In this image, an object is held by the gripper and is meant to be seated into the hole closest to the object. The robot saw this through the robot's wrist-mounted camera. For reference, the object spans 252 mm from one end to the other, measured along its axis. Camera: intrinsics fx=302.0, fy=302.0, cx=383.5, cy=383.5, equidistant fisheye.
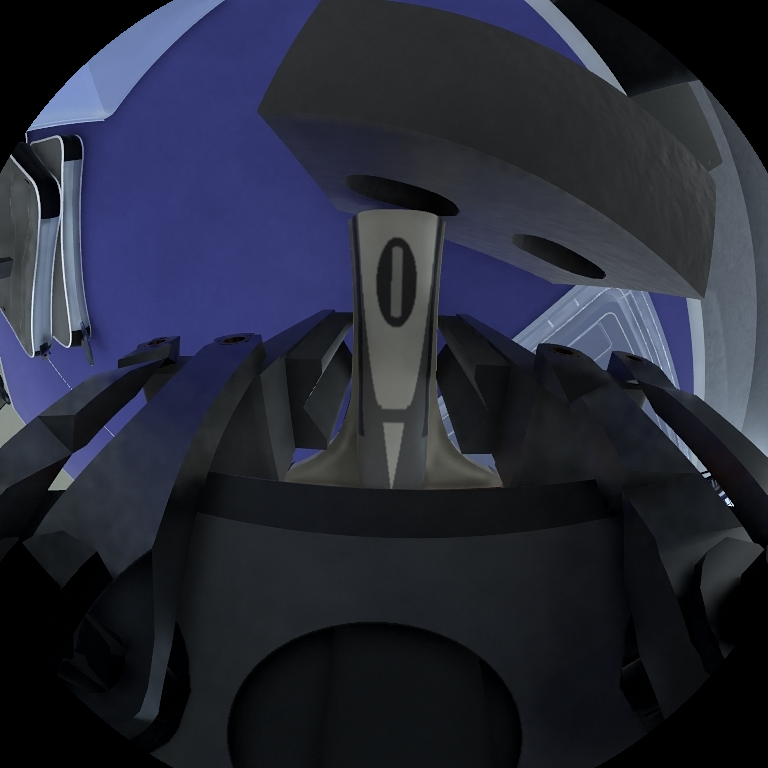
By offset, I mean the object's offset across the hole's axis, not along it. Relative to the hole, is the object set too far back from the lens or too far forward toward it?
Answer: Too far back from the lens, 13 mm.
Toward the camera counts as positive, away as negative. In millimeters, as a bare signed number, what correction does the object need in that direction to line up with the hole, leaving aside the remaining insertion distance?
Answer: 13
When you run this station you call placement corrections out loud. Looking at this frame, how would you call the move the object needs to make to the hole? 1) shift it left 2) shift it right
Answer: 1
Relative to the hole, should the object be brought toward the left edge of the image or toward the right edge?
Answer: It should be brought toward the left edge.
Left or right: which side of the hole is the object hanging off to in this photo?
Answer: right
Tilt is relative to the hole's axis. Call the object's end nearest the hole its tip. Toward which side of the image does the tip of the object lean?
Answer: Left
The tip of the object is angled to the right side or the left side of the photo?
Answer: It is angled to the left side.
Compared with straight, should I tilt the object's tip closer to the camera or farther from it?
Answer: Closer to the camera.
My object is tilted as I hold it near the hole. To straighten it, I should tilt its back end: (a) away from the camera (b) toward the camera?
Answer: a
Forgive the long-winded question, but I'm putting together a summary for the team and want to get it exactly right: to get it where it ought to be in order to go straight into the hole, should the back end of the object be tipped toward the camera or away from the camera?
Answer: Away
